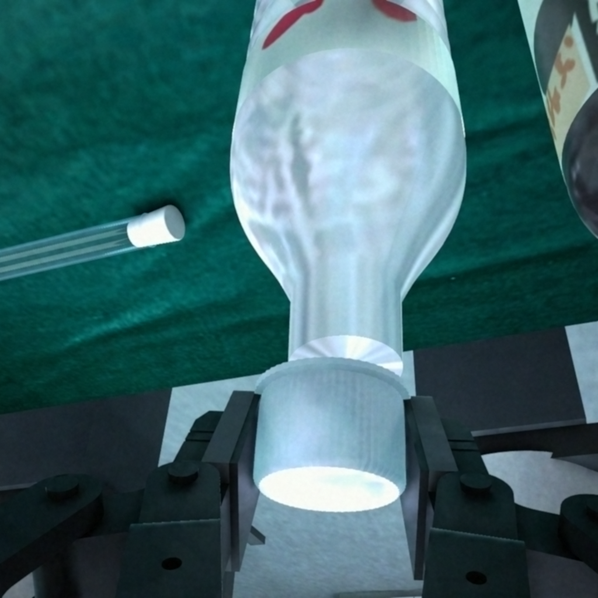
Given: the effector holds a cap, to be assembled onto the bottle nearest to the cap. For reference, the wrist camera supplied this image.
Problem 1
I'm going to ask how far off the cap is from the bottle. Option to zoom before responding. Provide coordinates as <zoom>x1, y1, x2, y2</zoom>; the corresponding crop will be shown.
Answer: <zoom>210, 280, 500, 570</zoom>
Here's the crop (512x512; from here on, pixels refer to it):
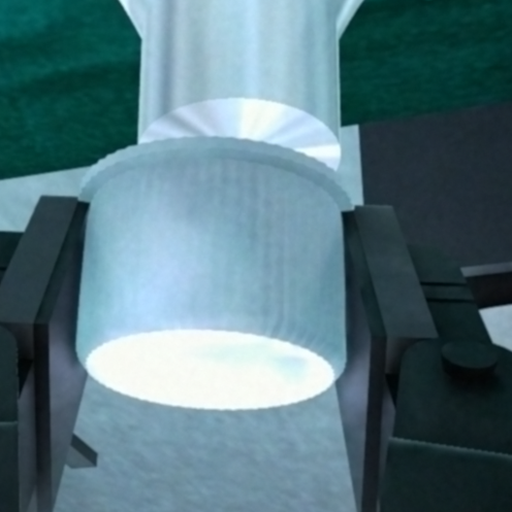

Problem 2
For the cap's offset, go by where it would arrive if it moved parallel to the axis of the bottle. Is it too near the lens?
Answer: No

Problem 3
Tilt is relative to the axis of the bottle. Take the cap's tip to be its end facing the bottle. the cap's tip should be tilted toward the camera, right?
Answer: no
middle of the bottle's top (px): [238, 157]
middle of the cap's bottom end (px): [215, 201]
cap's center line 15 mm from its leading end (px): [211, 315]
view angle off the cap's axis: 64 deg
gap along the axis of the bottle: 5.7 mm
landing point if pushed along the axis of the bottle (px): [216, 163]
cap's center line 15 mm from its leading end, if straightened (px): [213, 311]
